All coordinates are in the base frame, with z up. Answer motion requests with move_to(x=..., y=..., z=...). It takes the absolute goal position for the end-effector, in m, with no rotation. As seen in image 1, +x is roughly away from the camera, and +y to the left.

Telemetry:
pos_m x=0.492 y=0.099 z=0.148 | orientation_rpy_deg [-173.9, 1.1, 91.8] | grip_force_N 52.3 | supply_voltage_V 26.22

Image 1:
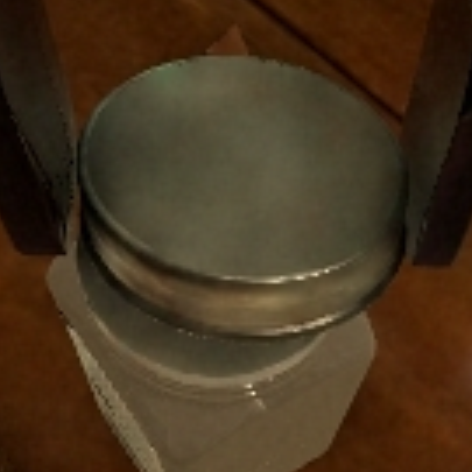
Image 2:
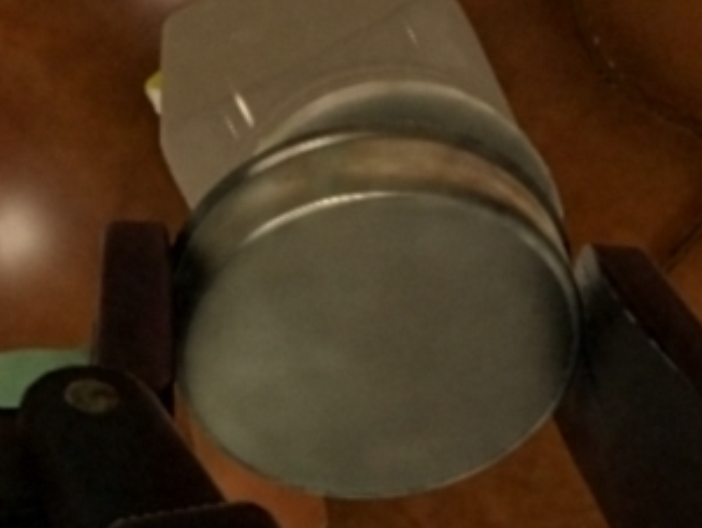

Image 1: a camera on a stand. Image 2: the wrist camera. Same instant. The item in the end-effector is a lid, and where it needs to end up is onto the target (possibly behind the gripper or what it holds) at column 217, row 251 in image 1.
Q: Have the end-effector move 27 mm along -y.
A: move_to(x=0.492, y=0.072, z=0.148)
